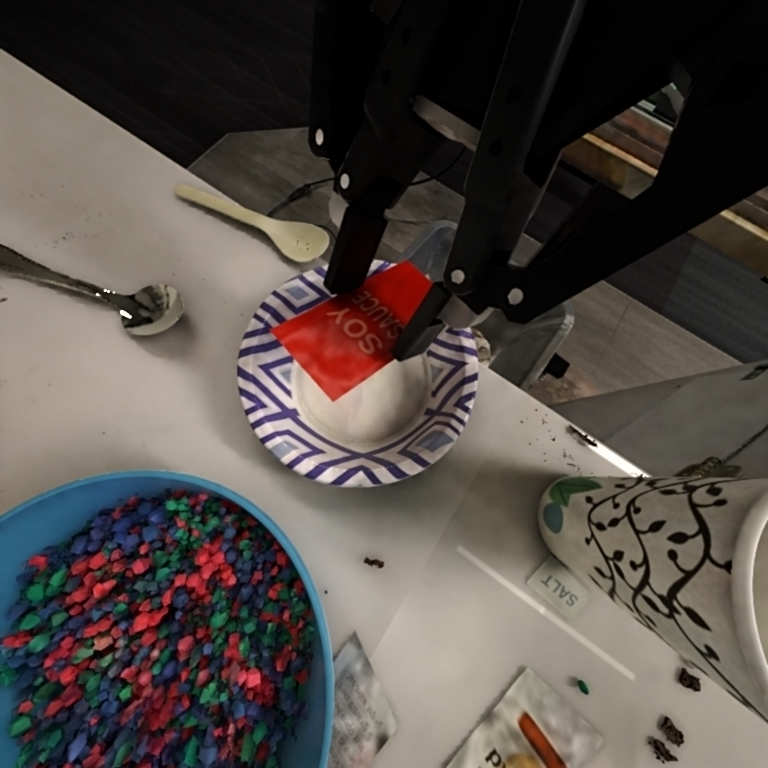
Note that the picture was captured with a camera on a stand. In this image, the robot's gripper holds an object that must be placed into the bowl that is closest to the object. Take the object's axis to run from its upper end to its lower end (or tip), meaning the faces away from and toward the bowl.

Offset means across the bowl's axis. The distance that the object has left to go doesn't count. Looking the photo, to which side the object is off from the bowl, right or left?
Right

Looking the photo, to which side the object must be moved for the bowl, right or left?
Left

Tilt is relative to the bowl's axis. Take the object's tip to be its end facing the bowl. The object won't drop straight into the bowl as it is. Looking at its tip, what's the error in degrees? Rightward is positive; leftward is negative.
-4.5°

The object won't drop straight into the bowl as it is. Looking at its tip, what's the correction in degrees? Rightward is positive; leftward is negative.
+4.5°

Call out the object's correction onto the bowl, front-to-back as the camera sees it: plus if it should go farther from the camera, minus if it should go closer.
-9 mm

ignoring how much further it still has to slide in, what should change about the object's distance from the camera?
make it closer

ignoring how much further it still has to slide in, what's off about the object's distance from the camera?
it's too far

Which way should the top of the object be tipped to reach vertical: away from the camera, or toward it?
toward

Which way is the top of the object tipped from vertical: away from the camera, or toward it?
away
